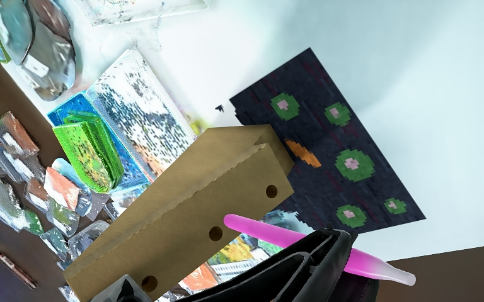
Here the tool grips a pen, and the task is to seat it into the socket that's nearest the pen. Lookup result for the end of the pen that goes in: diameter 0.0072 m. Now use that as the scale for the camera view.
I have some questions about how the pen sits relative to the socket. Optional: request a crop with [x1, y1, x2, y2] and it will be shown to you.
[170, 160, 270, 260]
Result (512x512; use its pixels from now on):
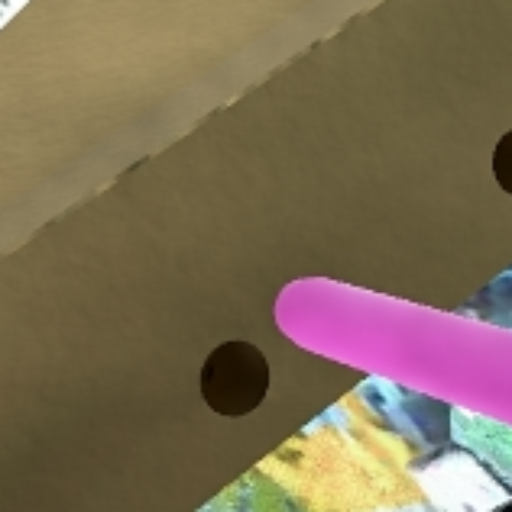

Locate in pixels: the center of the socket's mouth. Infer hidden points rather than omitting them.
(235, 378)

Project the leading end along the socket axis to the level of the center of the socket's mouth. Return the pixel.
(181, 288)

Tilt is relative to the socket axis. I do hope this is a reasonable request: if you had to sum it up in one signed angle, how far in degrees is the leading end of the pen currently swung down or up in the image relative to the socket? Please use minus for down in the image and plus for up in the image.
+3.3°

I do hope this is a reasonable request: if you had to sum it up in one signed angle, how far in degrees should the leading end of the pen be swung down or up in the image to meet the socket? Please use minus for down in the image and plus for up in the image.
-3.3°

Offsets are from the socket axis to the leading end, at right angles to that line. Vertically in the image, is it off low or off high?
High

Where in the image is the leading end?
(302, 309)

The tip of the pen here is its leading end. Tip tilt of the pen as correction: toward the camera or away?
As correction, the tip should be tilted 4.1° toward the camera.

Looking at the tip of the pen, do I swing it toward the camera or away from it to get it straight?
Toward

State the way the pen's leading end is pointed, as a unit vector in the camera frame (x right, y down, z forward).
[-0.39, 0.04, 0.92]

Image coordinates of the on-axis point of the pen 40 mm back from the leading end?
(478, 365)

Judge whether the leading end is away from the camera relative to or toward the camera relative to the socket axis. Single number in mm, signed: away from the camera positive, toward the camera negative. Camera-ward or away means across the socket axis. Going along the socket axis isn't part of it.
-8.9

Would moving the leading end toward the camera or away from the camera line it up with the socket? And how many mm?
away, 8.9 mm
